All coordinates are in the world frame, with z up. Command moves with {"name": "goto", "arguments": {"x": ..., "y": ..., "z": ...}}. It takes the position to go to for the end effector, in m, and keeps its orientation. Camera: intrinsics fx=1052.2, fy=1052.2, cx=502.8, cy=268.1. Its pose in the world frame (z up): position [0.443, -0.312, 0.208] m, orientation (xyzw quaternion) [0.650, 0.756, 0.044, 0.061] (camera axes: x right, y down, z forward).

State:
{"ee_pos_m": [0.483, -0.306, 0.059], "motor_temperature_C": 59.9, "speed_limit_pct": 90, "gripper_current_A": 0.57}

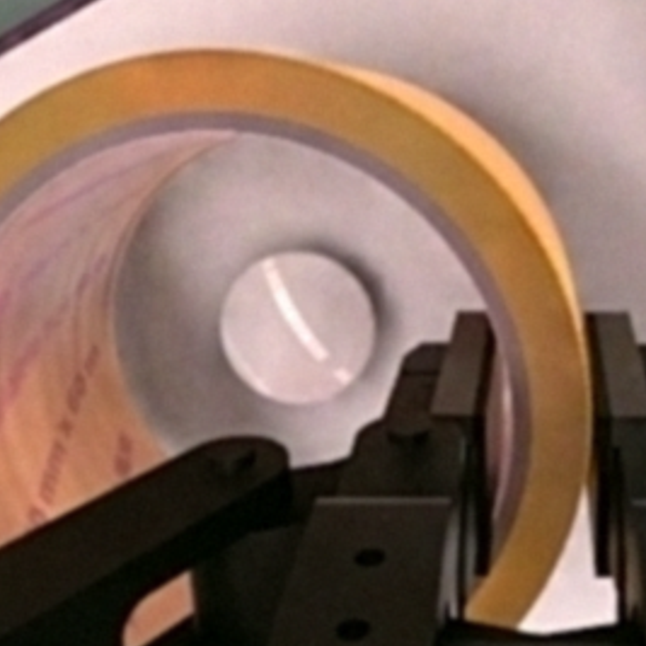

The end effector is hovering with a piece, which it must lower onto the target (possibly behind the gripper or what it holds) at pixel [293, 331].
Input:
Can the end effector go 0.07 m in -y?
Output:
{"name": "goto", "arguments": {"x": 0.483, "y": -0.376, "z": 0.059}}
